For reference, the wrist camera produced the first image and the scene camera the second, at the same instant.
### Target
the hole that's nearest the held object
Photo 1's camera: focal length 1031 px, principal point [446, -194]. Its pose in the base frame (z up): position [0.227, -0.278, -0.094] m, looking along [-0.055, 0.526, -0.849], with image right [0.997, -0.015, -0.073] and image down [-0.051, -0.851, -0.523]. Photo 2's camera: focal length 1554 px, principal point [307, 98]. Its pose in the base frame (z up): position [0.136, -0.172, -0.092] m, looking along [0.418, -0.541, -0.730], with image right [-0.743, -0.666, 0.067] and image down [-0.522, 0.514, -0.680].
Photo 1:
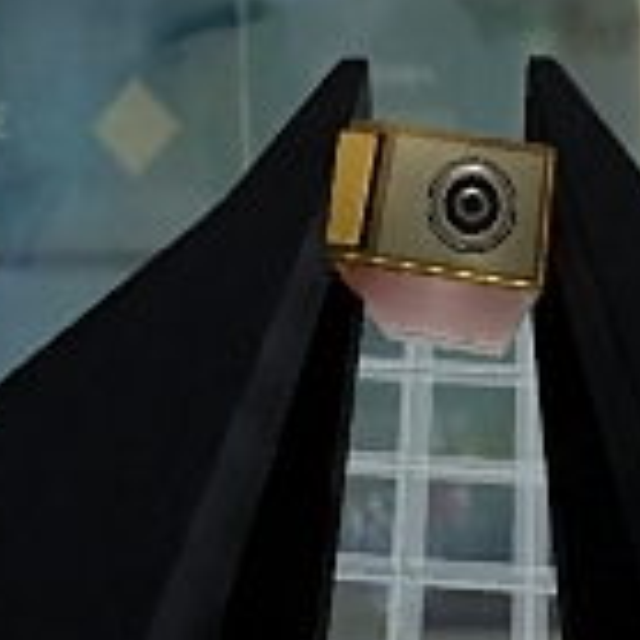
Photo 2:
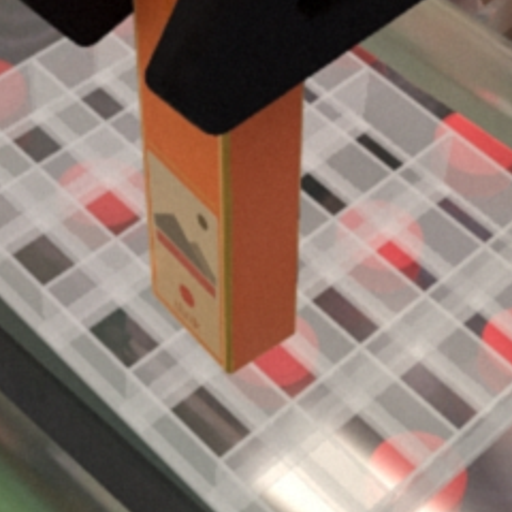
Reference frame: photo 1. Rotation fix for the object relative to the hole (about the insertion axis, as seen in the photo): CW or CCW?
CCW
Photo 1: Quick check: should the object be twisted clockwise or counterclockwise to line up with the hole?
counterclockwise
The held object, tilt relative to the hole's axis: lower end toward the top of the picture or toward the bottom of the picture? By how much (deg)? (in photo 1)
0°
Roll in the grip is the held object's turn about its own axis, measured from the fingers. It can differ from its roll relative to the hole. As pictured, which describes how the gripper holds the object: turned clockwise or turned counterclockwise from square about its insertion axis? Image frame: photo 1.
It's held turned clockwise from square.
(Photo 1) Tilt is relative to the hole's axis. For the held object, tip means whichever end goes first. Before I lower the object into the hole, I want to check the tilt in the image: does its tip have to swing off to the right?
Yes
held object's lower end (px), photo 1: [449, 305]
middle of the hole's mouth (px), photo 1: [471, 321]
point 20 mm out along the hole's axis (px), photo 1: [464, 307]
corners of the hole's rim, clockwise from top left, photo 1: [418, 276], [526, 279], [527, 367], [414, 364]
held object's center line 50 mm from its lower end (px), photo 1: [446, 256]
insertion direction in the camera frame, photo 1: [0.07, 0.52, 0.85]
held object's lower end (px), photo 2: [223, 313]
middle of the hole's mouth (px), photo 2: [210, 386]
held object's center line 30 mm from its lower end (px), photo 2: [220, 156]
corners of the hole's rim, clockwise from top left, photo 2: [133, 372], [200, 321], [287, 399], [221, 455]
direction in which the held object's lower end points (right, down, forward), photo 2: [-0.03, 0.72, 0.70]
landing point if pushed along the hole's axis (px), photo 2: [219, 396]
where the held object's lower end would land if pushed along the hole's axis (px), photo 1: [458, 319]
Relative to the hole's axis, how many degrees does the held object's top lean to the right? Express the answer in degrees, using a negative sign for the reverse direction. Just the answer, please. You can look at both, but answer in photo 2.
-2
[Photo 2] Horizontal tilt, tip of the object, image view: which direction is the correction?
Left
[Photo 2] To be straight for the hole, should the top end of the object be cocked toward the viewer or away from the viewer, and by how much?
Toward the viewer, 3°
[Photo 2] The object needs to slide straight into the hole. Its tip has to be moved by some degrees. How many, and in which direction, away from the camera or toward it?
3 degrees, away from the camera.
